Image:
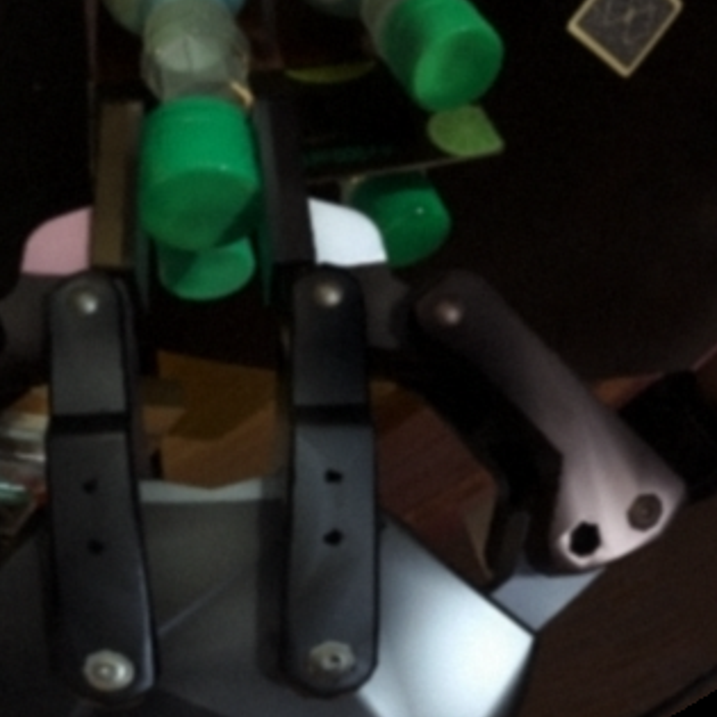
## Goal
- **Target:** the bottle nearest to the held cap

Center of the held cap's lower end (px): (196, 142)
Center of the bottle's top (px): (207, 111)
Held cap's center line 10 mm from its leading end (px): (198, 176)
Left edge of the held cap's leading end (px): (136, 150)
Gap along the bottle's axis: 0.0104 m
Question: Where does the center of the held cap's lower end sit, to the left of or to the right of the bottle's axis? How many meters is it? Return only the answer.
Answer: 0.0036 m left
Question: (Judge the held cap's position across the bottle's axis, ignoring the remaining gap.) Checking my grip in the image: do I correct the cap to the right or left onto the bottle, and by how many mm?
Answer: Right, 3.6 mm
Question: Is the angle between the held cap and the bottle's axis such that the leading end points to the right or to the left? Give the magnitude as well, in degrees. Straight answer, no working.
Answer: 5 deg right
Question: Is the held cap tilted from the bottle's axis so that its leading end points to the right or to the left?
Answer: Right
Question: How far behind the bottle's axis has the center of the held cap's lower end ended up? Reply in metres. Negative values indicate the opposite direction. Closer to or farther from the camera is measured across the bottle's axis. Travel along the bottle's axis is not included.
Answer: -0.0009
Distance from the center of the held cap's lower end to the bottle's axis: 0.0037 m
